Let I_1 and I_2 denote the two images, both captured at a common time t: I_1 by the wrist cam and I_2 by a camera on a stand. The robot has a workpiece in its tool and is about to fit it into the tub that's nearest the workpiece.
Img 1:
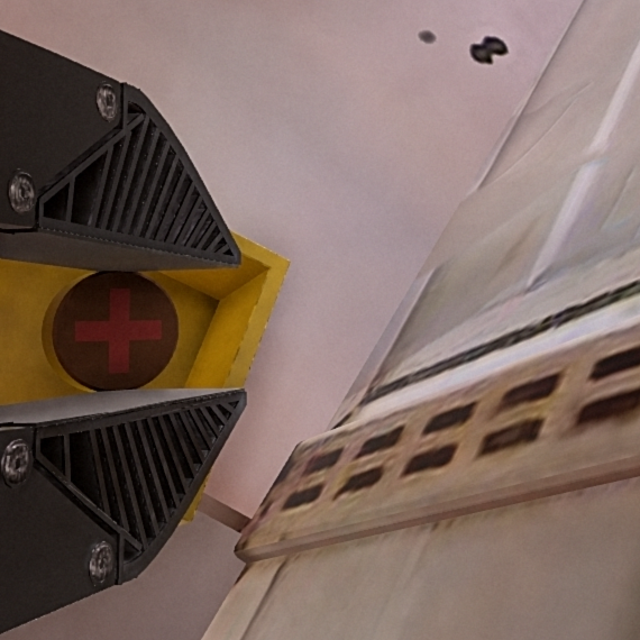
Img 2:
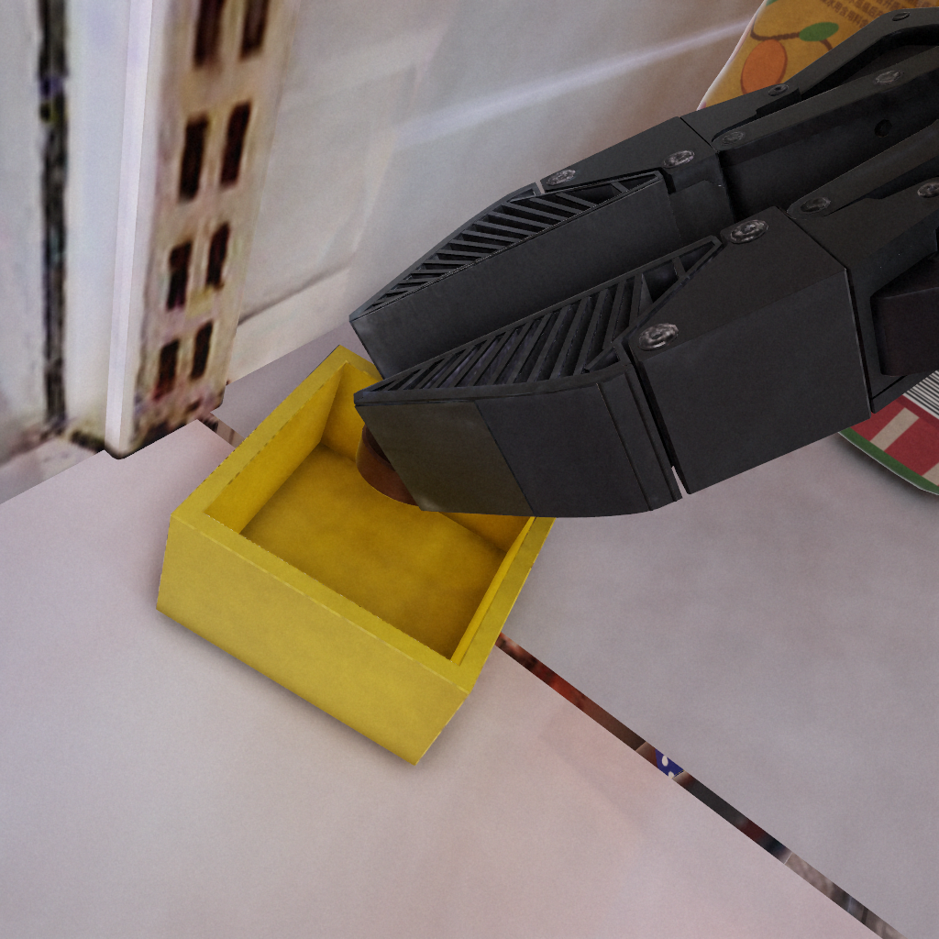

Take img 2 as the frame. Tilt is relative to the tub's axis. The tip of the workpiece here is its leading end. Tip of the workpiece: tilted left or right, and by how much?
Right by 5.9°
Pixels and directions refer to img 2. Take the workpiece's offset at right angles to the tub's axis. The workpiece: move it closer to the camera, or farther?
Closer
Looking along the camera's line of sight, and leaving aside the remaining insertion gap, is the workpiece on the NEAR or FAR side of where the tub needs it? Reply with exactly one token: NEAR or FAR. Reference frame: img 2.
FAR
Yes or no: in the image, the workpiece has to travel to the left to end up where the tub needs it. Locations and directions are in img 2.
Yes
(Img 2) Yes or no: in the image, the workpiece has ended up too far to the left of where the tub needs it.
No
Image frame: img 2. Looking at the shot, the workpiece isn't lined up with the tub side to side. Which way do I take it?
Left
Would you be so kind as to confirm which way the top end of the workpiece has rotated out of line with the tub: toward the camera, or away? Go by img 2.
Away
